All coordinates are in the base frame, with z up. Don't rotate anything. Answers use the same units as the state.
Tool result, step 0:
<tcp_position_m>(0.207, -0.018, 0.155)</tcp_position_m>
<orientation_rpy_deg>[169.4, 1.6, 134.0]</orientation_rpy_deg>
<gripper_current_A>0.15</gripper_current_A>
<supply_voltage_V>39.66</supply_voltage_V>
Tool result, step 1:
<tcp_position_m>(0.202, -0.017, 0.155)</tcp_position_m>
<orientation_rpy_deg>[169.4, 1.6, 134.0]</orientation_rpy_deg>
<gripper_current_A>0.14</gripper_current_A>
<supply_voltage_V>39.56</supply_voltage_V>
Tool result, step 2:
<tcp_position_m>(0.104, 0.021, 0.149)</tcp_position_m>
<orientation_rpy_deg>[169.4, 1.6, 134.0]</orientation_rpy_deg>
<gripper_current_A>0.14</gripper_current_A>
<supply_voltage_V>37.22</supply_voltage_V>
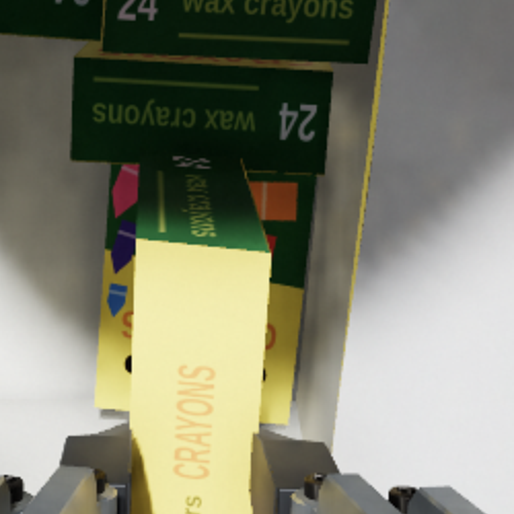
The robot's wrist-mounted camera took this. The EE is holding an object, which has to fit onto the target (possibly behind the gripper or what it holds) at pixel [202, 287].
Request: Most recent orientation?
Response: [169.4, 1.6, 134.0]

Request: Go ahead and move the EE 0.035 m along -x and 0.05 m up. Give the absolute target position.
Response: (0.069, 0.021, 0.199)

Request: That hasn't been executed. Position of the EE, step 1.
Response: (0.202, -0.017, 0.155)
